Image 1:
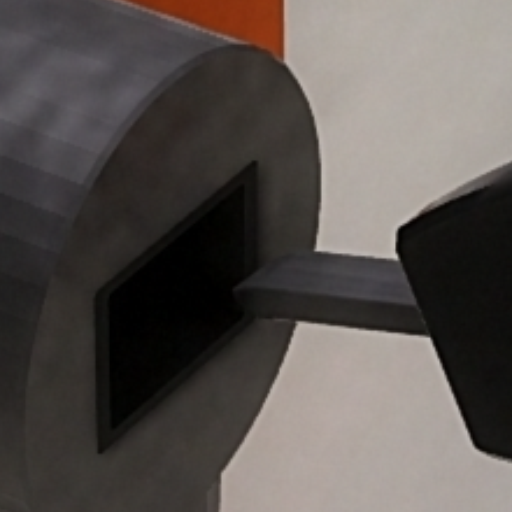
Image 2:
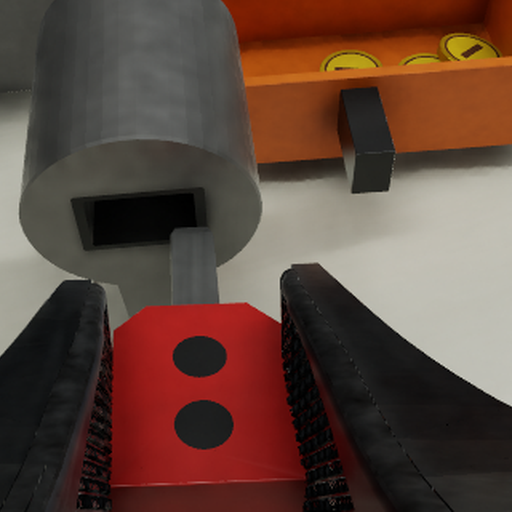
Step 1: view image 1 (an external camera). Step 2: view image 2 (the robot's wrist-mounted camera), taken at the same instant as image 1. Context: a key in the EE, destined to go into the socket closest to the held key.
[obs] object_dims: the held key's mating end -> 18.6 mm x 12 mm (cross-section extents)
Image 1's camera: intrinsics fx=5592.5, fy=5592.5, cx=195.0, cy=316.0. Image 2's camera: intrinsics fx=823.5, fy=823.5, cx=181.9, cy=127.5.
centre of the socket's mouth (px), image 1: (177, 306)
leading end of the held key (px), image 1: (252, 280)
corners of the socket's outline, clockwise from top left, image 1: (108, 295), (244, 181), (244, 316), (110, 432)
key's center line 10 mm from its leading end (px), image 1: (347, 291)
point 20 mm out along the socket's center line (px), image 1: (378, 381)
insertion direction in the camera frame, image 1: [-0.83, -0.31, 0.46]
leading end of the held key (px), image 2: (191, 229)
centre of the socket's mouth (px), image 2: (141, 220)
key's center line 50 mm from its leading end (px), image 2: (204, 458)
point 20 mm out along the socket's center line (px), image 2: (143, 313)
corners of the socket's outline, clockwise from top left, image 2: (81, 201), (193, 192), (197, 237), (93, 246)
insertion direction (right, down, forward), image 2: [-0.05, -0.72, 0.69]
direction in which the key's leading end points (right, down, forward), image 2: [-0.03, -0.53, 0.85]
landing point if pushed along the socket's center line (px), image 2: (190, 222)
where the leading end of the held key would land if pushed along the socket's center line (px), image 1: (237, 275)
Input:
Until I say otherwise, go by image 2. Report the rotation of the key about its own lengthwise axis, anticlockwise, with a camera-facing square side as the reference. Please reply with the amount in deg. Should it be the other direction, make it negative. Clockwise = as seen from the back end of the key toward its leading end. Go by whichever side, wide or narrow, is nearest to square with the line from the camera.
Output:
-2
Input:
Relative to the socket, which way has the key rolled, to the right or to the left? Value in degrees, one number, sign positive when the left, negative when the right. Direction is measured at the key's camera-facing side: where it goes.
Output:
-3
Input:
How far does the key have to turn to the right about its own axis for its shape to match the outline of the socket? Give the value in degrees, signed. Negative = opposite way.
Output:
-3
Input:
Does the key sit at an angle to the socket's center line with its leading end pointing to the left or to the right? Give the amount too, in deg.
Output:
right, 1 deg
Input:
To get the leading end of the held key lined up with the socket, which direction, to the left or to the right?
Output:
left
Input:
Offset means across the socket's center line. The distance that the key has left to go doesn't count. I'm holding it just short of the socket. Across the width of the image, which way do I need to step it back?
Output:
To the left.
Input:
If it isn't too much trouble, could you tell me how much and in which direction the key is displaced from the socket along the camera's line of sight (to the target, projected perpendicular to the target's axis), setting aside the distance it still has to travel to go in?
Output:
1.5 mm away from the camera
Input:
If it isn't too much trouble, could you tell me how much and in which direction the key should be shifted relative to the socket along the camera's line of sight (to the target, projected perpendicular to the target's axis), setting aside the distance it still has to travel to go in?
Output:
1.5 mm toward the camera
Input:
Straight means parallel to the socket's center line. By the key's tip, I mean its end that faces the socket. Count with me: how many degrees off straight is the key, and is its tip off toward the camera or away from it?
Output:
15 degrees, away from the camera.
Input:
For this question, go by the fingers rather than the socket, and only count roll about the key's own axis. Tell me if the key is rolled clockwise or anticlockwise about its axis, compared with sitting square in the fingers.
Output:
clockwise
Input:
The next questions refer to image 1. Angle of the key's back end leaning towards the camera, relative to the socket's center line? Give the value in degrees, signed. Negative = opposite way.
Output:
10
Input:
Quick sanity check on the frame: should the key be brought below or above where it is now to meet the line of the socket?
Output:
Below
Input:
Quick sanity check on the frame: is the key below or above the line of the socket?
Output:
Above
